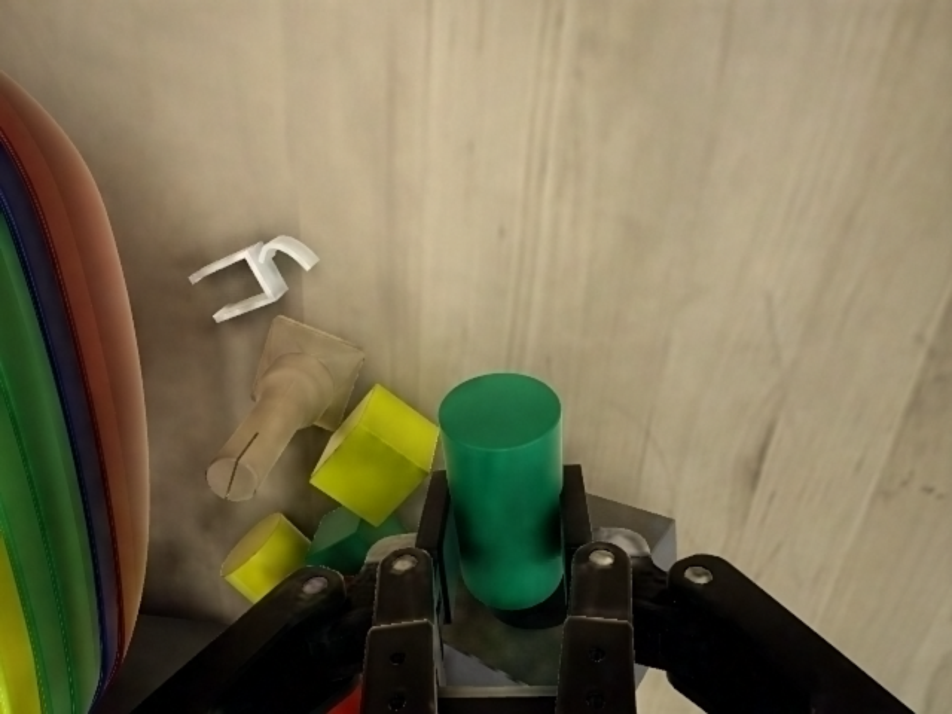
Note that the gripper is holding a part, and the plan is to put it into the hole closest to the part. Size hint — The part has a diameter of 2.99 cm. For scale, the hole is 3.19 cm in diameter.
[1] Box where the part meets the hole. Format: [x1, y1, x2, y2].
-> [330, 254, 790, 714]
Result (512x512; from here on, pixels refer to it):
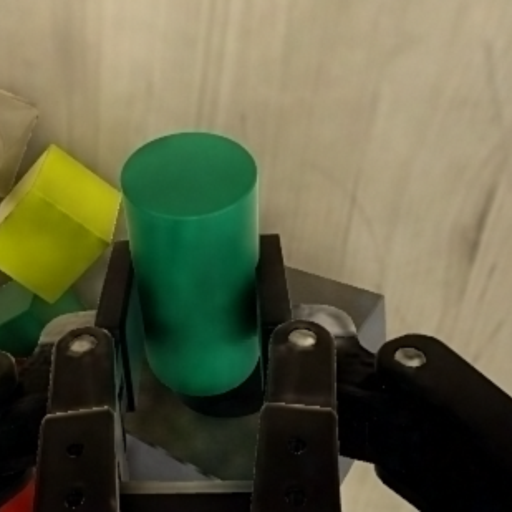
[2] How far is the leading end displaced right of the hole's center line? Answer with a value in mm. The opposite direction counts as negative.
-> -6.1
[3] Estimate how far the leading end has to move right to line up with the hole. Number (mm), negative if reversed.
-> 6.1
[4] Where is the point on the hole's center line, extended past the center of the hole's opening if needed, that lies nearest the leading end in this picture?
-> (228, 355)
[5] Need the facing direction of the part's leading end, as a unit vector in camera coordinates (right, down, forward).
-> [0.09, 0.83, 0.56]
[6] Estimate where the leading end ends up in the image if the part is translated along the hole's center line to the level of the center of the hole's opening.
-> (204, 359)
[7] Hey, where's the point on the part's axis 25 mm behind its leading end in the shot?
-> (197, 280)
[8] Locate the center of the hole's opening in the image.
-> (229, 369)
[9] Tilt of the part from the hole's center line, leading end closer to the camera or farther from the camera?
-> Farther
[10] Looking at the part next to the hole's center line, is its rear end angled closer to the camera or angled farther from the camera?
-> Closer
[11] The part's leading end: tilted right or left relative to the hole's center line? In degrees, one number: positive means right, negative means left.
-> -3
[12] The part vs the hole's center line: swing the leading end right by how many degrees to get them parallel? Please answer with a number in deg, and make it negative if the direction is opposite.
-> 3
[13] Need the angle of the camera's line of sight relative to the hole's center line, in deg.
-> 46
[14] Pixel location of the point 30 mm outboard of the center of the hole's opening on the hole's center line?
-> (216, 274)
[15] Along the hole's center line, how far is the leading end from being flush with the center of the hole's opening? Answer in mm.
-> 4.4 mm
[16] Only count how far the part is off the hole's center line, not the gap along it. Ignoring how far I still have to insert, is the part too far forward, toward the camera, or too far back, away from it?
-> It's too far back.
